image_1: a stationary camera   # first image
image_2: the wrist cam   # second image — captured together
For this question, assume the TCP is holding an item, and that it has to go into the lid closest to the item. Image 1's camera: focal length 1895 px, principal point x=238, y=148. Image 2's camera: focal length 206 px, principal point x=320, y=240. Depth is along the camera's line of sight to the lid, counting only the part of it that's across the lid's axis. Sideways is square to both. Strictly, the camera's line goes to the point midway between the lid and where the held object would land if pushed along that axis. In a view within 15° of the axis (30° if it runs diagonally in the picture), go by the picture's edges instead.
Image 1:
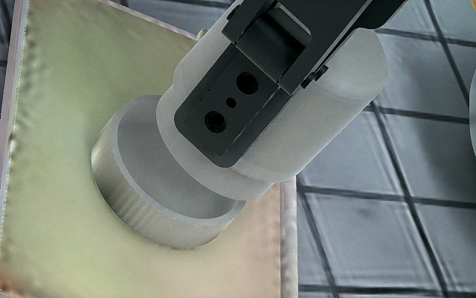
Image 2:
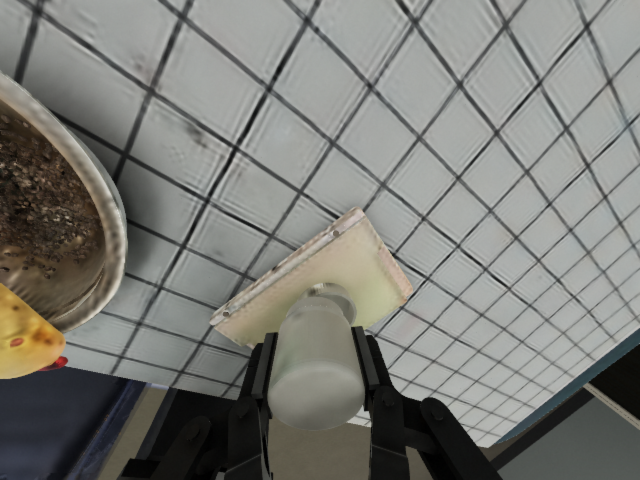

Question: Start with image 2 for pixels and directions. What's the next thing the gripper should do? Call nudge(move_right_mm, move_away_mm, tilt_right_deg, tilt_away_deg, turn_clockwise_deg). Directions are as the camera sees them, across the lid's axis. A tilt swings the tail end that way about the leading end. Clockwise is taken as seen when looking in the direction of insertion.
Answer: nudge(9.1, 5.1, 7, 3, 0)

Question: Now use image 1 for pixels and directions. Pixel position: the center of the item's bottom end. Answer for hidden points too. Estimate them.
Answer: x=214, y=143

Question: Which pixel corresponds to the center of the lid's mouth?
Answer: x=180, y=158

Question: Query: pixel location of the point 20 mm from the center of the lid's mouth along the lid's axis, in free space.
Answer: x=214, y=118

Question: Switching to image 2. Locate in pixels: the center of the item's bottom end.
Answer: x=314, y=320

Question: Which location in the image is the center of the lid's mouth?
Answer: x=327, y=317

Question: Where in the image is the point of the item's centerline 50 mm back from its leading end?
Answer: x=316, y=394

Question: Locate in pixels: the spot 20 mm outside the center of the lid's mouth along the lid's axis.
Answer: x=333, y=339

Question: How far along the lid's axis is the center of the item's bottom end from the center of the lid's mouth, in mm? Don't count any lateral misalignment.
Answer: 4.8 mm

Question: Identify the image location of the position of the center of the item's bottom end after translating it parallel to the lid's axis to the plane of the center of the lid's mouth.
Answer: x=313, y=316

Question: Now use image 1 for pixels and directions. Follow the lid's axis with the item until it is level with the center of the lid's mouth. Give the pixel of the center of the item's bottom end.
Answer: x=206, y=152
